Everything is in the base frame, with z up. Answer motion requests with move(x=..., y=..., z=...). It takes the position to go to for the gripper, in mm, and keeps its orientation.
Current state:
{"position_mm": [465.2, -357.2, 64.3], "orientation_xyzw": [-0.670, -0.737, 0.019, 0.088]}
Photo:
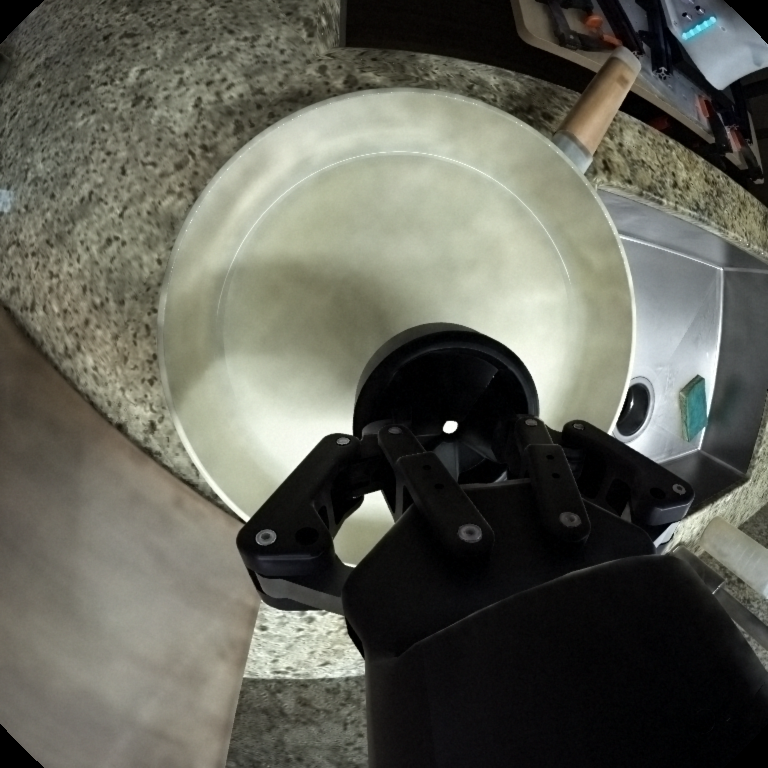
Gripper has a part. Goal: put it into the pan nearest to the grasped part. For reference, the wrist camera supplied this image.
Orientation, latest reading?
[-0.670, -0.737, 0.019, 0.088]
